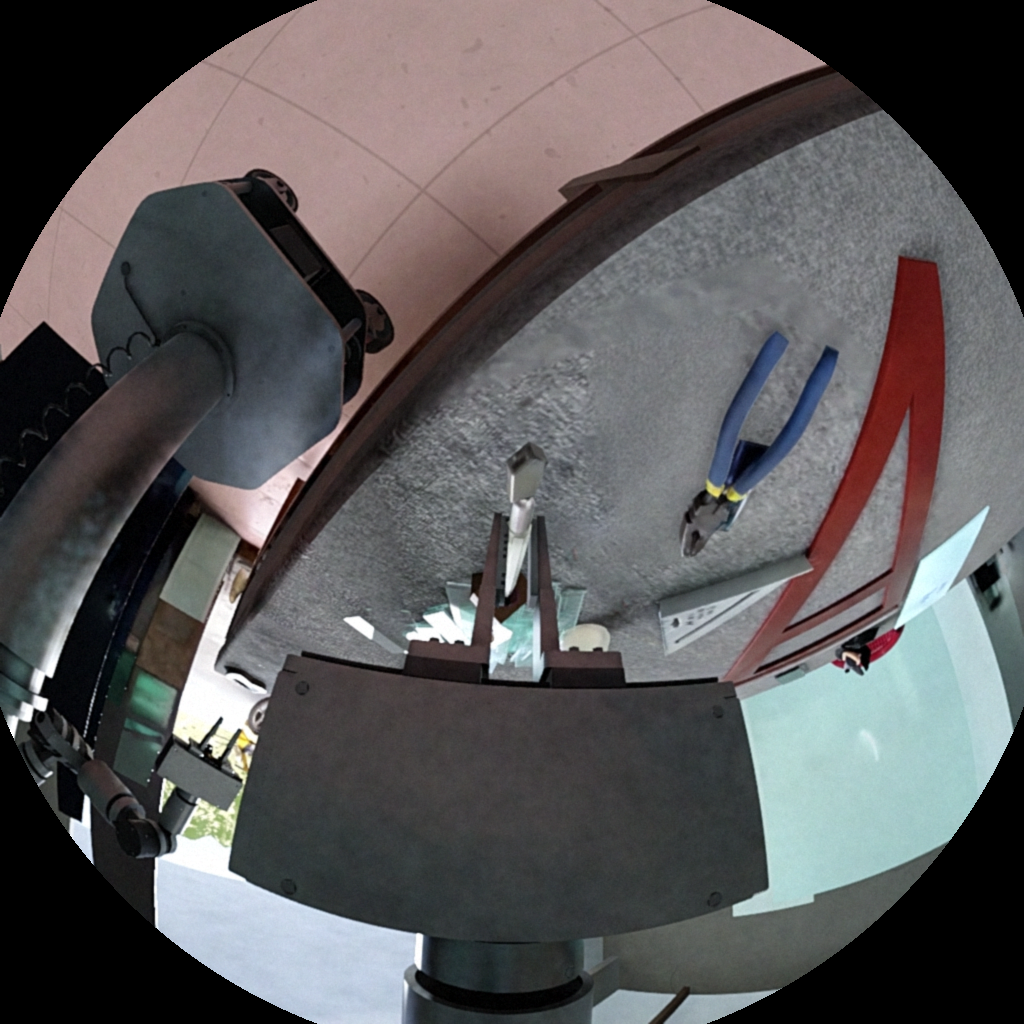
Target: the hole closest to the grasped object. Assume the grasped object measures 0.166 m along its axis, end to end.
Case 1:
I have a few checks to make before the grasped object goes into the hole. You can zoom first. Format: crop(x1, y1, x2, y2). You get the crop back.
crop(450, 560, 550, 660)
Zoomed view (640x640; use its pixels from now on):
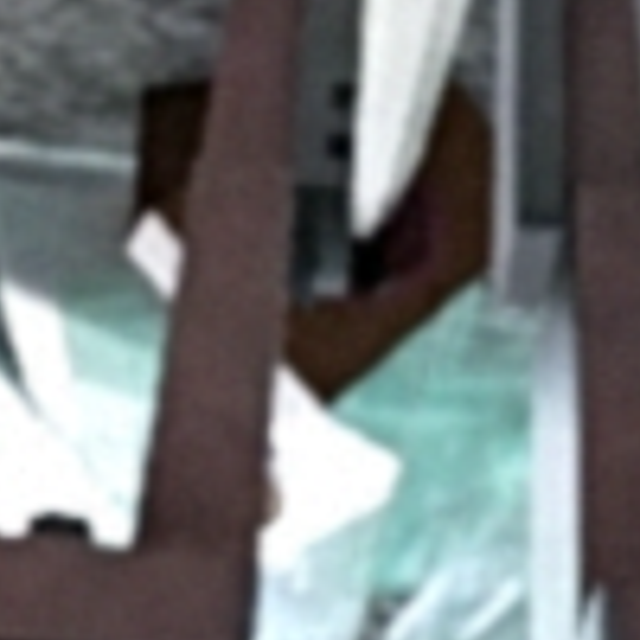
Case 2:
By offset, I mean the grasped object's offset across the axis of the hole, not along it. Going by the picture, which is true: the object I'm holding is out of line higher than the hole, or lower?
higher
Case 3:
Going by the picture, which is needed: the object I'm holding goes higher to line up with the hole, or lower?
lower
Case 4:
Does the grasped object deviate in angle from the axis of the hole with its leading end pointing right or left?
Right
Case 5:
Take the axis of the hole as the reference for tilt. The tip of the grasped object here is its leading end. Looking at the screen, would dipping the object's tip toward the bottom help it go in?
No
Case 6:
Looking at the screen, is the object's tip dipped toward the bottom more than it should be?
Yes
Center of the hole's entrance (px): [366, 227]
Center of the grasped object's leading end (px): [356, 207]
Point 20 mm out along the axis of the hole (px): [393, 208]
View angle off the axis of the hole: 10 degrees
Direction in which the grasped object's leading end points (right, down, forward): [-0.07, 0.46, 0.88]
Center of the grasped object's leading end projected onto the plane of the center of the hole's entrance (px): [354, 208]
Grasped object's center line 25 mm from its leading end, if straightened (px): [390, 181]
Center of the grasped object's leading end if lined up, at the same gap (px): [368, 226]
